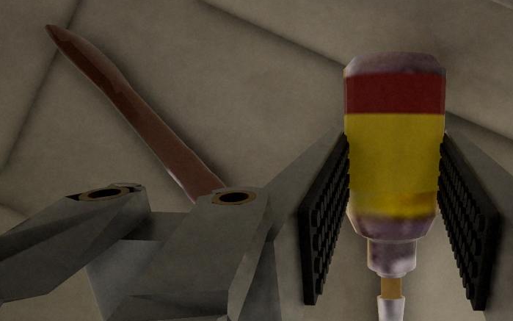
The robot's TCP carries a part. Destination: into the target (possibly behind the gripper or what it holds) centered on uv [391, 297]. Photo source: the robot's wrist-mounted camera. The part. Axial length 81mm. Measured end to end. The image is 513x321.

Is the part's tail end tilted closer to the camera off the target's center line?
yes

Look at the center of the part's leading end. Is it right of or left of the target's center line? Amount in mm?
0 mm

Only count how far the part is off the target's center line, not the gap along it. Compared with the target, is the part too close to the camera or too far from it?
Too close

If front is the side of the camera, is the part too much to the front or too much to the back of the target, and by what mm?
Too much to the front, 4 mm.
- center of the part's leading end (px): [391, 295]
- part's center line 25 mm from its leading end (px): [392, 229]
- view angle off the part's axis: 66 deg
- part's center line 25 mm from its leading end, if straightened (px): [392, 227]
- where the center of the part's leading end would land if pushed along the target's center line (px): [391, 299]
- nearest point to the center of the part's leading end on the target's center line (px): [391, 293]
